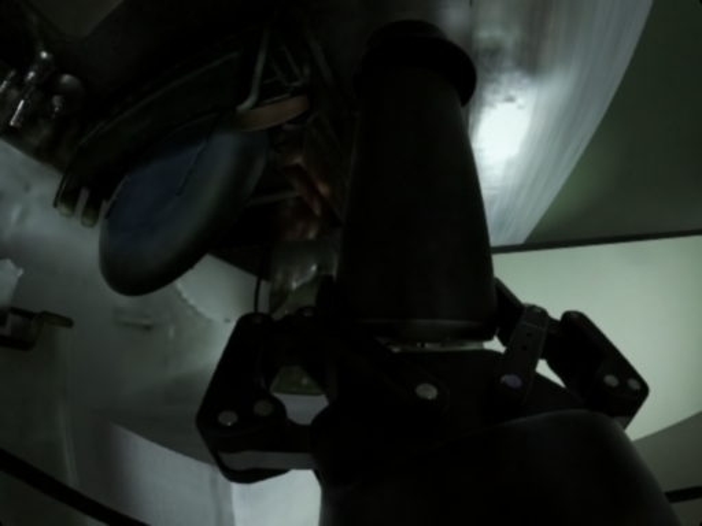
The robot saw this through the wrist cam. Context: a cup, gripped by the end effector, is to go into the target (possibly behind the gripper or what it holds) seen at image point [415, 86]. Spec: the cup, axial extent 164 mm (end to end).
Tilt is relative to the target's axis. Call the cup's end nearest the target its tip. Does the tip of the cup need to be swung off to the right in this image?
No.
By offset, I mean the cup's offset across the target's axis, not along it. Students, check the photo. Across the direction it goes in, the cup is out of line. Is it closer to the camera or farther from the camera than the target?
Farther
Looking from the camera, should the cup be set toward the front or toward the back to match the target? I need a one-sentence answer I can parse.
It should be set toward the front.
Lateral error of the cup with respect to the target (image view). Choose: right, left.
Left
